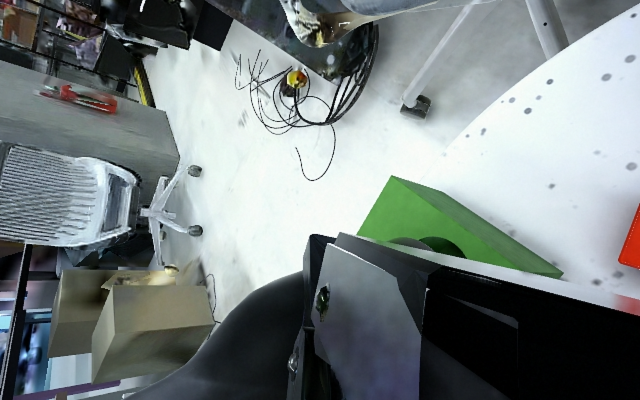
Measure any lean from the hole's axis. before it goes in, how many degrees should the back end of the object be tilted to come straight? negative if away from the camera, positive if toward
-3.9°
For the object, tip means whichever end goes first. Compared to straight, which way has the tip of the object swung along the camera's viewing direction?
Away from the camera
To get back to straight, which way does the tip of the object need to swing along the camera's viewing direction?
Toward the camera
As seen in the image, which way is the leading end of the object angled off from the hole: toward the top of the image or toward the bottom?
top
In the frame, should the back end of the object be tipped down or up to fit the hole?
up
